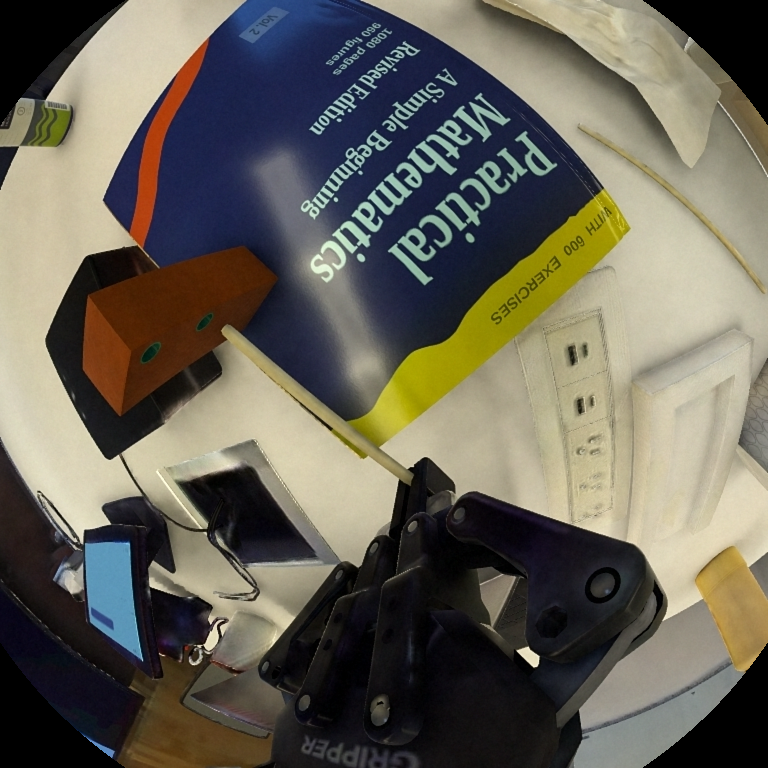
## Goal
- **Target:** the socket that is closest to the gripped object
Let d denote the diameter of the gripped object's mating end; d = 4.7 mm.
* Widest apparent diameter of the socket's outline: 21 px
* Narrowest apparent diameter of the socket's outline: 7 px

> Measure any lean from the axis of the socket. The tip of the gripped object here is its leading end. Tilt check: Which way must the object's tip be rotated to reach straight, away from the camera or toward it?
The tip must be rotated 3° away from the camera.

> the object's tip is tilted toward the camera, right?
yes
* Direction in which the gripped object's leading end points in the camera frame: [-0.73, -0.64, -0.26]
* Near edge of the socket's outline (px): [202, 319]

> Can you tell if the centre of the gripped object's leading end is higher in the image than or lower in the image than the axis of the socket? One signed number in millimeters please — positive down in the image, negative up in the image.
-3.5

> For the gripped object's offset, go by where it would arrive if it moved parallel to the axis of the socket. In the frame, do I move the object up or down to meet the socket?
down
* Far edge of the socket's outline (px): [207, 324]
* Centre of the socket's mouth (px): [204, 322]
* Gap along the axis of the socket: 6.2 mm
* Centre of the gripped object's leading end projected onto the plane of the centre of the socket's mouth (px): [213, 316]

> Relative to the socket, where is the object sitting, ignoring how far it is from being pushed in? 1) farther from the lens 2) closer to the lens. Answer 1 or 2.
1

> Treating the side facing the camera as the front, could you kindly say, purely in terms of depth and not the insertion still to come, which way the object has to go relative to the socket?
Toward the front

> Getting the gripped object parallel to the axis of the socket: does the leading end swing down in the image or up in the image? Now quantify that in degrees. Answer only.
3° up

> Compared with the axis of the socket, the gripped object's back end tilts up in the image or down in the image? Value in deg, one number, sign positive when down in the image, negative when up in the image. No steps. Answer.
-3
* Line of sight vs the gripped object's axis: 77°
